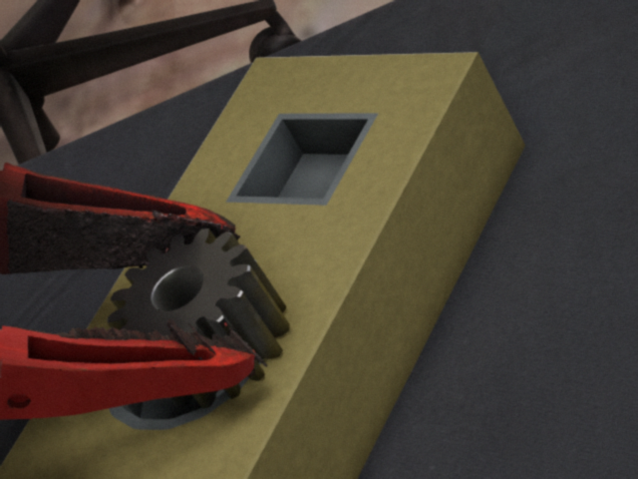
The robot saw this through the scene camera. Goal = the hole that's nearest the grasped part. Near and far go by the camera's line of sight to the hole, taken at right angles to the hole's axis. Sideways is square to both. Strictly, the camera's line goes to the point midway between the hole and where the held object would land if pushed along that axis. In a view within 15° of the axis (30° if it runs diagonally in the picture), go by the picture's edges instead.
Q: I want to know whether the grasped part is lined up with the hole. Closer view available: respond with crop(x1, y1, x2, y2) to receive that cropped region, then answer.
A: crop(50, 149, 380, 479)
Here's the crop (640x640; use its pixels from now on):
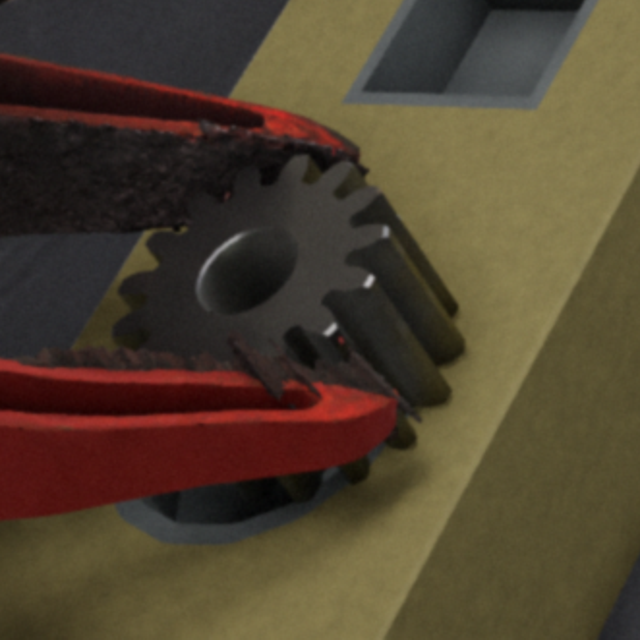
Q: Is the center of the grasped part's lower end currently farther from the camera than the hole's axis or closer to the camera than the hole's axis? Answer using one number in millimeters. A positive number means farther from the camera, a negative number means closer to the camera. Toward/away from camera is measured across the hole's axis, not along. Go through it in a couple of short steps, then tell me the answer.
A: Leading end at [330, 385], hole at [265, 398]
Gap along the axis ≈ 0.8 mm
Pushed straight in, it lands at [332, 388]
Its miss has a component of 30.9 px closer to the camera
Scale that way ≈ 4.44 px/mm
Offset = 30.9 / 4.44 = 7.0 mm
Final answer: -7.0
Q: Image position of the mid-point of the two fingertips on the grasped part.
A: [341, 309]
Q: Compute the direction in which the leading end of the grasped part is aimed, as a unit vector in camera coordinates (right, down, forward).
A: [0.42, 0.65, 0.63]
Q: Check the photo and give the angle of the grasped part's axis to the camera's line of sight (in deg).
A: 50 degrees
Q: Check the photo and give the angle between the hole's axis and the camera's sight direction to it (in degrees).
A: 52 degrees
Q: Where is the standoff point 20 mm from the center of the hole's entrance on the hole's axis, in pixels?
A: [198, 307]
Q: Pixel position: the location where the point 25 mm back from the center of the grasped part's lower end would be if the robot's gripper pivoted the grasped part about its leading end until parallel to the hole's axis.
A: [247, 268]
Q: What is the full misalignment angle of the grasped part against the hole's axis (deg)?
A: 1 degree
